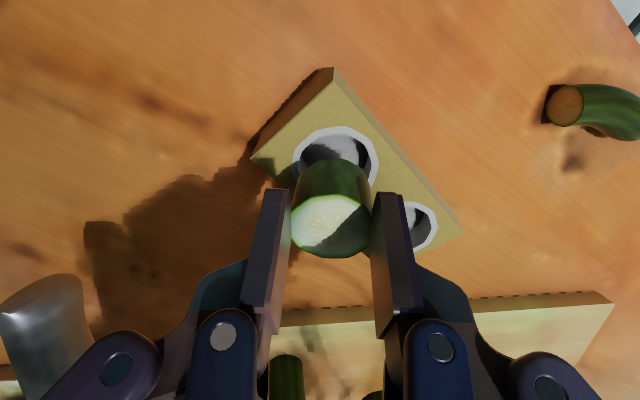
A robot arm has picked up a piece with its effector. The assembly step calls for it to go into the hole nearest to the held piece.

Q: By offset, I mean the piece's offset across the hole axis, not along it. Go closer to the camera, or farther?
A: Closer.
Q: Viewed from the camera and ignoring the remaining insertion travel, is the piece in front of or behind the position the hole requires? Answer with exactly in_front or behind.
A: behind
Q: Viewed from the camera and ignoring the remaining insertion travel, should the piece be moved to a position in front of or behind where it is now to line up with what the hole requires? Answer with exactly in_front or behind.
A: in_front
